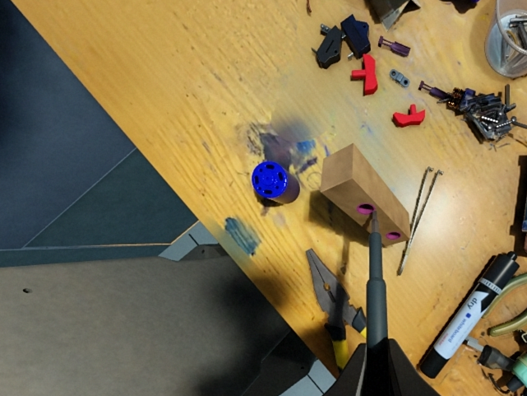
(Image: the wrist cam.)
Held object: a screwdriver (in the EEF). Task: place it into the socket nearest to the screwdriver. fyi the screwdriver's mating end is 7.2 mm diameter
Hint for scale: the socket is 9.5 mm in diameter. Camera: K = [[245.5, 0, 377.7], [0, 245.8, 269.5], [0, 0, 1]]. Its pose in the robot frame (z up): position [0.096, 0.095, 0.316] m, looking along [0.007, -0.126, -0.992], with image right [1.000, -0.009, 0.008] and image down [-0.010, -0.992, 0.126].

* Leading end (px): (374, 210)
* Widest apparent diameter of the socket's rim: 16 px
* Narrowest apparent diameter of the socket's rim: 9 px
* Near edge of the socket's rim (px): (365, 204)
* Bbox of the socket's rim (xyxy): [357, 204, 373, 213]
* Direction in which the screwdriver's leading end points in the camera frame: [-0.02, -0.90, 0.44]
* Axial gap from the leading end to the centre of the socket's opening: 1.3 mm
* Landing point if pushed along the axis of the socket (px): (374, 209)
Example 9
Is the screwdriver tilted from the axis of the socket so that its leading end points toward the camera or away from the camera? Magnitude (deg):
Away, 4°
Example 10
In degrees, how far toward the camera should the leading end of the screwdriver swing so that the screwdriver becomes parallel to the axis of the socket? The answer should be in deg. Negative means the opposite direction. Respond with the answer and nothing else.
4
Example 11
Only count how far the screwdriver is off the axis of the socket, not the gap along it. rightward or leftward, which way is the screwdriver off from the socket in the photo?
rightward
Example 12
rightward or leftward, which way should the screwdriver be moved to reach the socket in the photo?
leftward
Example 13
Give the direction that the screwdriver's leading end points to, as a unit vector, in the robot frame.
[-0.01, 0.84, -0.55]
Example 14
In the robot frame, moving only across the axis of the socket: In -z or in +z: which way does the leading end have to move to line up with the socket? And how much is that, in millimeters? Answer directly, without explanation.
+z, 0.2 mm
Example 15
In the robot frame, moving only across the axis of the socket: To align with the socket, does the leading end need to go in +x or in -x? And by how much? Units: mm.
-x, 5.3 mm
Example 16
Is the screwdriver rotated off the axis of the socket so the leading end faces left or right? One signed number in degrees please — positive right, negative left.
0
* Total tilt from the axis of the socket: 4°
